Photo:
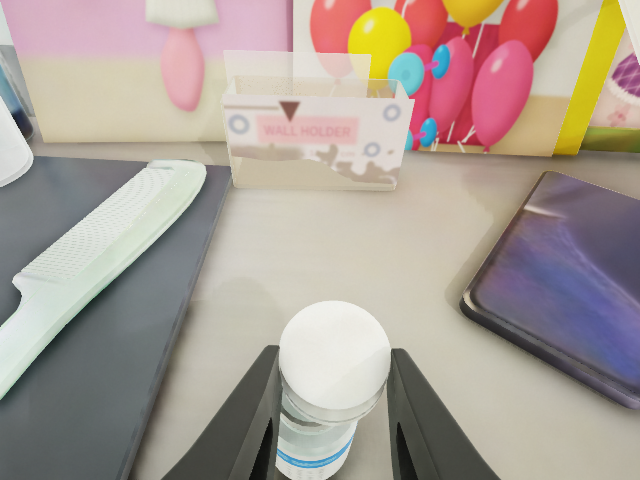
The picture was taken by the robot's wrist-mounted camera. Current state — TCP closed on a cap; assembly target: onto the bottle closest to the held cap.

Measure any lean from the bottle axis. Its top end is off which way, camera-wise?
Toward the camera.
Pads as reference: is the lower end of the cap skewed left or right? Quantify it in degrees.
2 deg left
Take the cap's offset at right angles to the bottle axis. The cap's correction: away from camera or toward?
Toward the camera.
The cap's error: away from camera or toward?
Away from the camera.
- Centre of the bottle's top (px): [311, 385]
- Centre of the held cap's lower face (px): [332, 367]
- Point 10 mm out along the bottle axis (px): [312, 368]
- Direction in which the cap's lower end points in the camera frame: [-0.01, 0.64, 0.77]
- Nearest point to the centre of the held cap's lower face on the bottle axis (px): [312, 372]
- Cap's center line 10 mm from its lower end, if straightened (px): [335, 347]
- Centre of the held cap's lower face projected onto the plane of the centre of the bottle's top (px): [331, 381]
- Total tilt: 7 deg
